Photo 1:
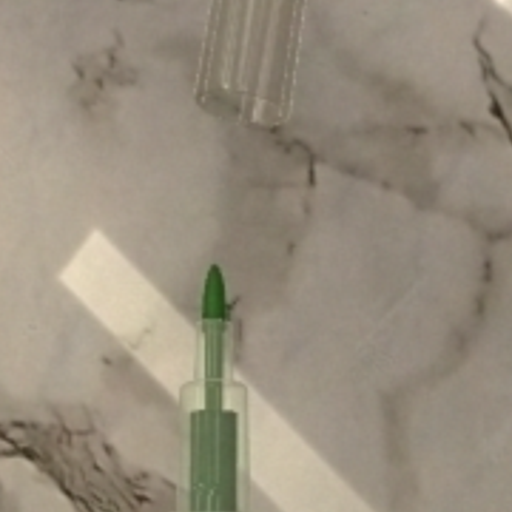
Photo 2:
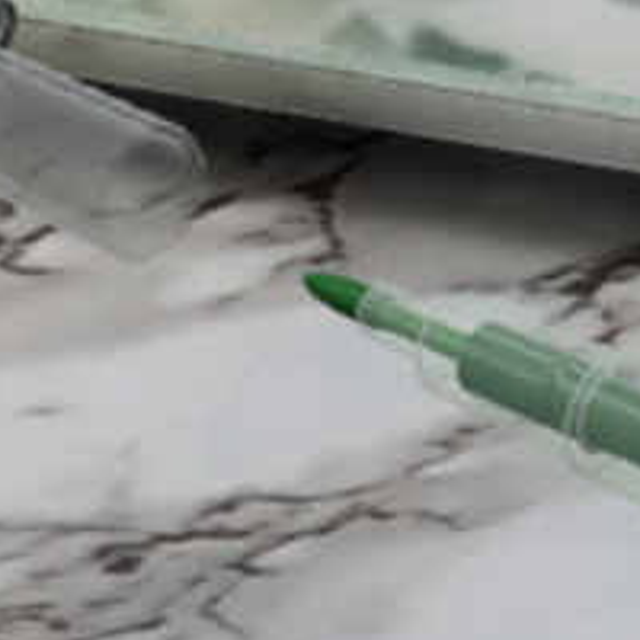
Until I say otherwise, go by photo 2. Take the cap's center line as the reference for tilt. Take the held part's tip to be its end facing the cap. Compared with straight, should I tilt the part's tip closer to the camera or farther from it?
Farther from the camera.
